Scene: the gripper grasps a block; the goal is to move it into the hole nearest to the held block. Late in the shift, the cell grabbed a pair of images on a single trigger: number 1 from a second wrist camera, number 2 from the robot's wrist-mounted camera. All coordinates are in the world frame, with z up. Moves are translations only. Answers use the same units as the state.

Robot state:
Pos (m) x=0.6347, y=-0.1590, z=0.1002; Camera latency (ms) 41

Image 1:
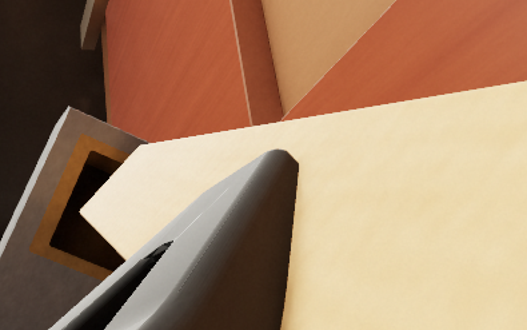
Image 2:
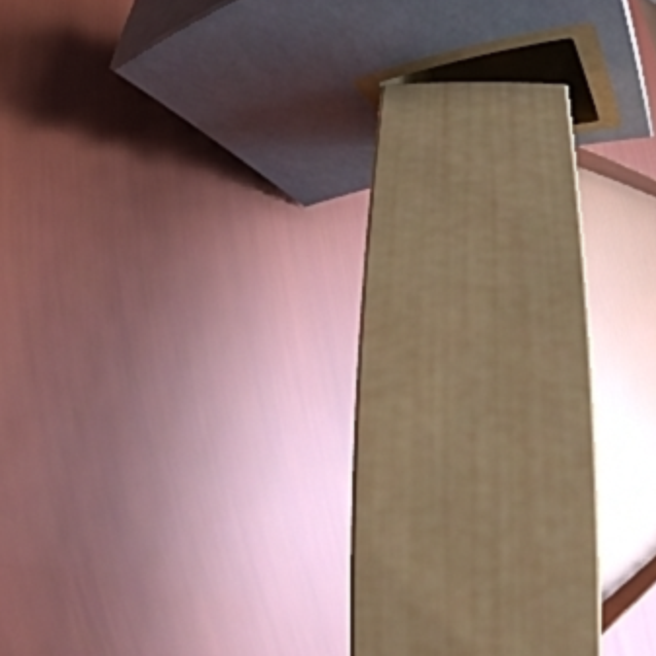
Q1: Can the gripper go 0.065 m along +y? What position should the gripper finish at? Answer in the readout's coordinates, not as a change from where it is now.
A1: x=0.6347, y=-0.0940, z=0.1002
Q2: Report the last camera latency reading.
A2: 41 ms
